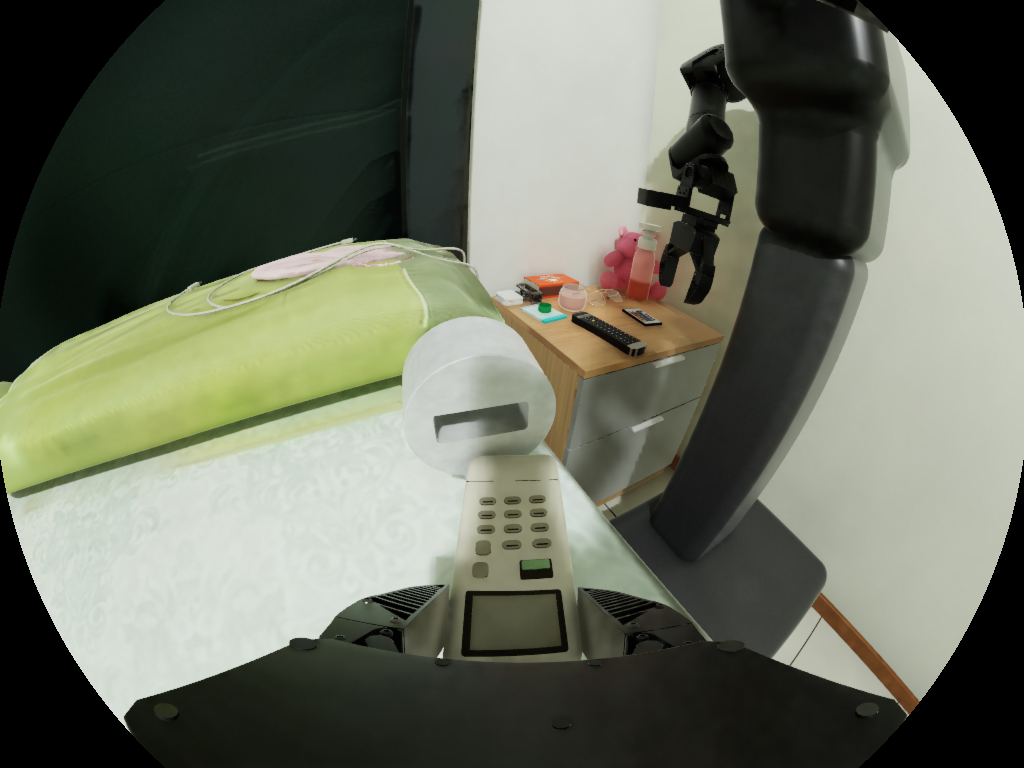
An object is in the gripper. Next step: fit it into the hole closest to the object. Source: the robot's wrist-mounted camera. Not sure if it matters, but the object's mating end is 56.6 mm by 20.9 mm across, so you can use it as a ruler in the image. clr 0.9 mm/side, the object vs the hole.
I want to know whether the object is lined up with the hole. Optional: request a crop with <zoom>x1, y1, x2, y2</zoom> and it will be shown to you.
<zoom>310, 340, 660, 690</zoom>
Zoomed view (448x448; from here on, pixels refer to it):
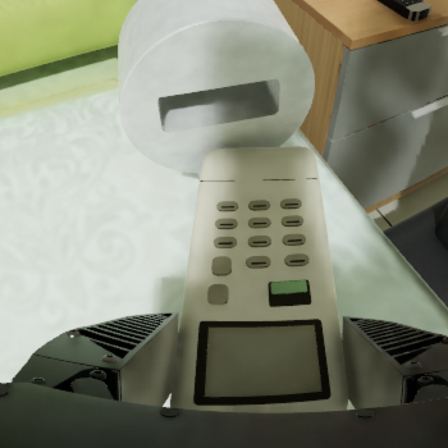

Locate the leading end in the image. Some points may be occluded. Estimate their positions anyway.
[259, 160]

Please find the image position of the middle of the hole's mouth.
[220, 106]

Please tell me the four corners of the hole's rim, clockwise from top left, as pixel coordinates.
[156, 97], [280, 78], [278, 113], [163, 133]

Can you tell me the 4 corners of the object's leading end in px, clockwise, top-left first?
[210, 146], [307, 143], [306, 173], [214, 175]

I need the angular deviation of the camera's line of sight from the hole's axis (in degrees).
42°

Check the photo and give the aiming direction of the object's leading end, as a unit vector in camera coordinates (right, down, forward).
[0.00, -0.45, 0.89]

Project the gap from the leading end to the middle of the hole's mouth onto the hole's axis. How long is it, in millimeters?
7.4 mm

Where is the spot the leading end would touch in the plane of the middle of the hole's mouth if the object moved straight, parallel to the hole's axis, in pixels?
[255, 150]

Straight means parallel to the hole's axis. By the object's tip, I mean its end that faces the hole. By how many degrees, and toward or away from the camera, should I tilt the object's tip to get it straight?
11 degrees, toward the camera.

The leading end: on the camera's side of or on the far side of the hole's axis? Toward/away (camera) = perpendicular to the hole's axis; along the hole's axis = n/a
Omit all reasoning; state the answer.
far side

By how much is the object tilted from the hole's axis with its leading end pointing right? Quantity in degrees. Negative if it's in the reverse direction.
13

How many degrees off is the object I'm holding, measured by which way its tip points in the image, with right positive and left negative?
13°

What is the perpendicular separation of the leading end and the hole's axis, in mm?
39.0 mm
